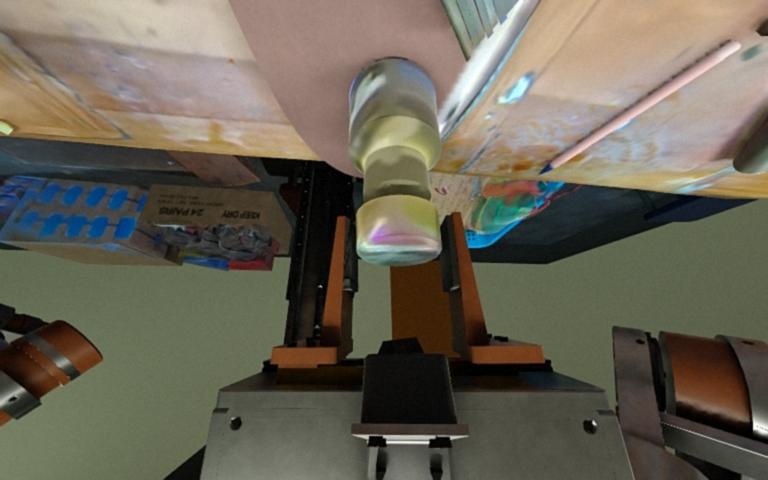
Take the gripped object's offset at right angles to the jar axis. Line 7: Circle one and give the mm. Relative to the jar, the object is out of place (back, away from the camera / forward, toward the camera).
Back, away from the camera, 5.4 mm
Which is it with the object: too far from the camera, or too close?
Too far from the camera, 5.4 mm.
